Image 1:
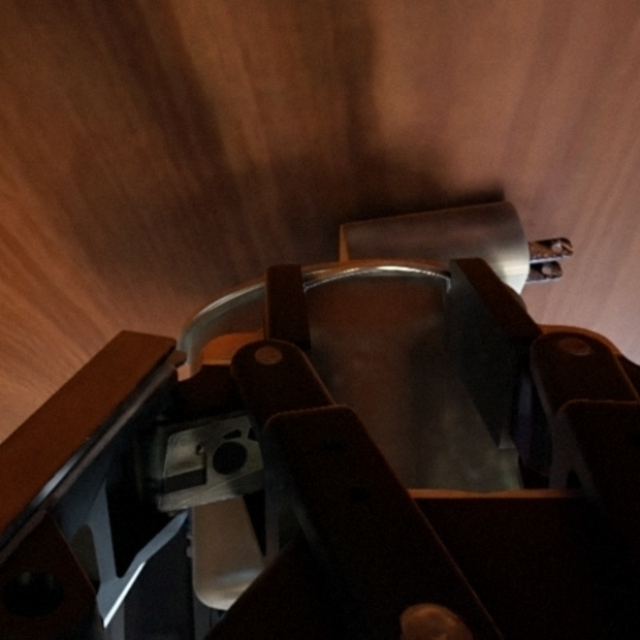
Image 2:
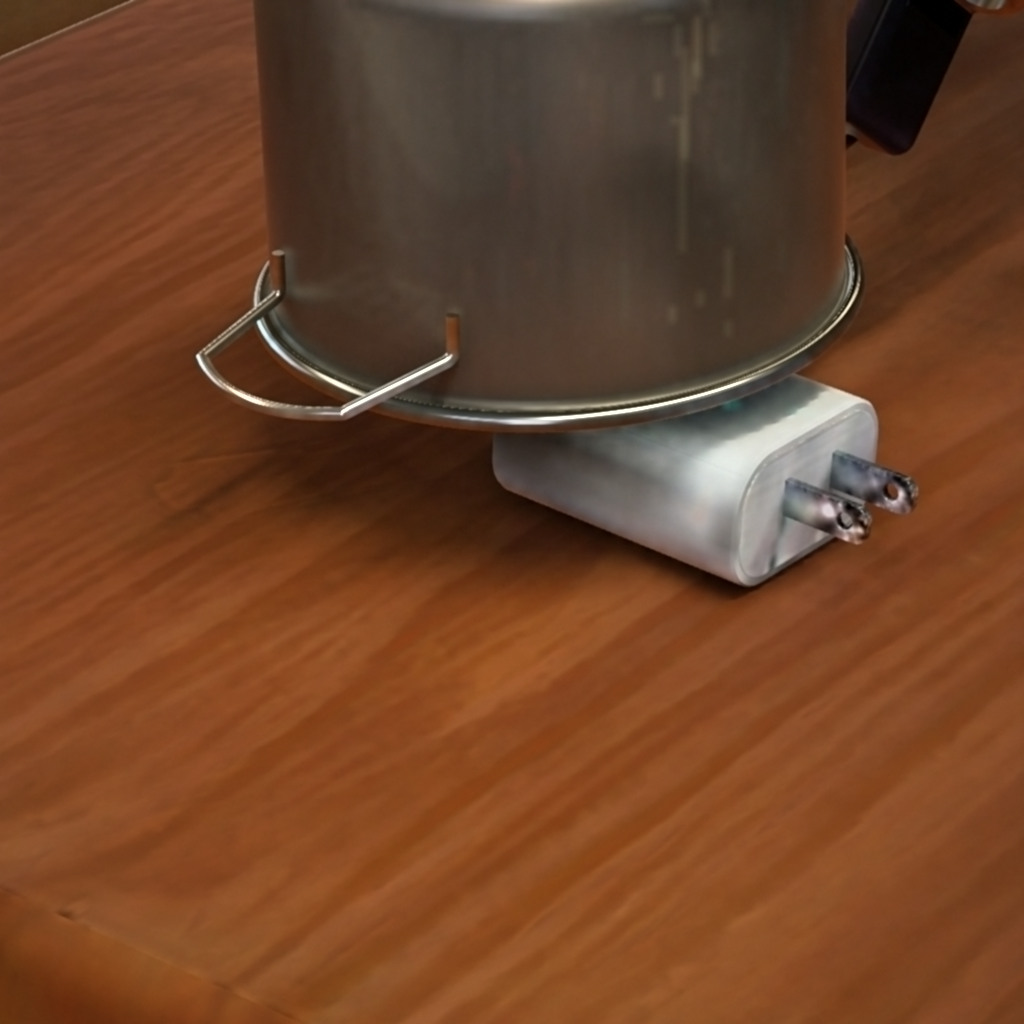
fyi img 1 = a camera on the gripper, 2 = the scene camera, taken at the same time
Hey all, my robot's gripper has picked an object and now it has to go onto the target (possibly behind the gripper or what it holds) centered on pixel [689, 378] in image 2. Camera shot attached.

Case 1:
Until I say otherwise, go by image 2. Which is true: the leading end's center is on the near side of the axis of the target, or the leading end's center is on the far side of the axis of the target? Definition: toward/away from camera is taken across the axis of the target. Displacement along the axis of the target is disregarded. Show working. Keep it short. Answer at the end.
Image 2: leading end at [558, 294], target at [689, 378]
Image 1: leading end at [346, 336], target at [435, 305]
Let g be the gap along the axis, d the offset away from image 2's camera, and s the offset to the right in image 2
s ≈ -21.4 mm
In image 2 it looks 11.9 mm out along the axis: 0.9 g + 0.44 d + 0.01 s = 11.9
In image 1 it looks 3.2 mm out along the axis: 0.91 g - 0.39 d - 0.17 s = 3.2
Solving: g = 6.0 mm, d = 15.2 mm
Answer: Far side
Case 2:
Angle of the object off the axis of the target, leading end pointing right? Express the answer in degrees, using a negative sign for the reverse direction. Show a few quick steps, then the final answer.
Leading end at [558, 294]
30 mm back along its center line: [552, 119]
If it were straight, that would be at [568, 118]
The difference has a component of 15.4 px left
At about 6.44 px/mm, that's 15.4 / 6.44 = 2.4 mm
Its tail end leans asin(2.4 / 30) = 5° that way, so its leading end points right
Answer: 5
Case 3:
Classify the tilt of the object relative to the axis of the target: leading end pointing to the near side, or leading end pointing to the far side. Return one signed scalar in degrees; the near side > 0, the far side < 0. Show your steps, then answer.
Leading end at [558, 294]
30 mm back along its center line: [552, 119]
If it were straight, that would be at [568, 118]
The difference has a component of 1.1 px to the near side
At about 2.46 px/mm, that's 1.1 / 2.46 = 0.4 mm
Its tail end leans asin(0.4 / 30) = 1° that way, so its leading end points to the far side
Answer: -1
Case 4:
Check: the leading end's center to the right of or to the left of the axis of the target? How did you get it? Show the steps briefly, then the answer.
Leading end at [558, 294], target at [689, 378]
Gap along the axis ≈ 6.0 mm
Pushed straight on, it lands at [556, 328]
Its miss has a component of 135.6 px left
Scale that way ≈ 6.34 px/mm
Offset = 135.6 / 6.34 = 21.4 mm
Answer: Left
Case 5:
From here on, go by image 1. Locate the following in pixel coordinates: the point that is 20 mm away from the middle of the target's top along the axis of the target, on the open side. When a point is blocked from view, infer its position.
[452, 370]
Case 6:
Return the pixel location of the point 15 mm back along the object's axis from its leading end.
[352, 387]
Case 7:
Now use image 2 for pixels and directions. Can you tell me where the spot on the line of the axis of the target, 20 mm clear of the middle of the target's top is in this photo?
[697, 261]
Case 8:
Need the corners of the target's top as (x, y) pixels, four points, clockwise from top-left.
[509, 362], [625, 303], [870, 394], [758, 459]
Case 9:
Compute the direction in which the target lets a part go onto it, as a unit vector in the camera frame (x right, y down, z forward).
[-0.05, 0.88, 0.47]
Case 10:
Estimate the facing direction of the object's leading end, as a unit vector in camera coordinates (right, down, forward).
[0.04, 0.88, 0.48]
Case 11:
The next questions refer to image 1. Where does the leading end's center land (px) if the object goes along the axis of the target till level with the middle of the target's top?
[343, 317]
